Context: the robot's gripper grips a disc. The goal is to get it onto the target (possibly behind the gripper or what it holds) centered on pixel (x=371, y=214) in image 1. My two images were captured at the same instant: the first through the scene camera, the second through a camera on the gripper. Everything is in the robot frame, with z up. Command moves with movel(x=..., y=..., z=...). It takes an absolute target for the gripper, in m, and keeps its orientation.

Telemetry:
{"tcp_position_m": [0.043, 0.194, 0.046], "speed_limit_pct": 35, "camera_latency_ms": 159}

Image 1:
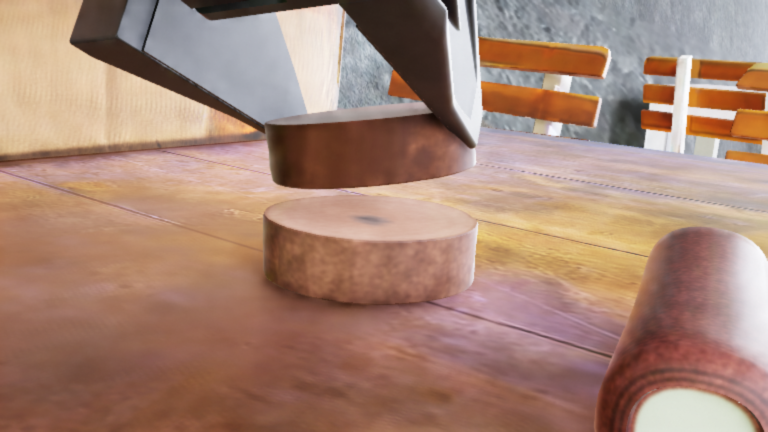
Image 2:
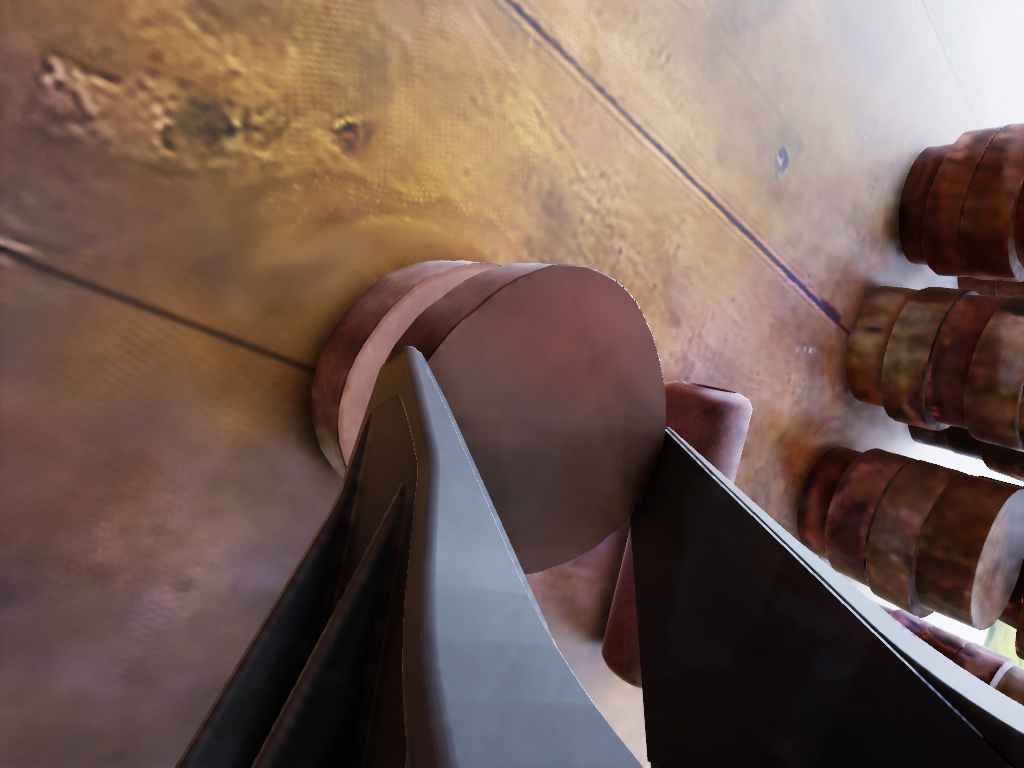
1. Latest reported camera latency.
159 ms
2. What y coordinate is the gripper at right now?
0.194 m
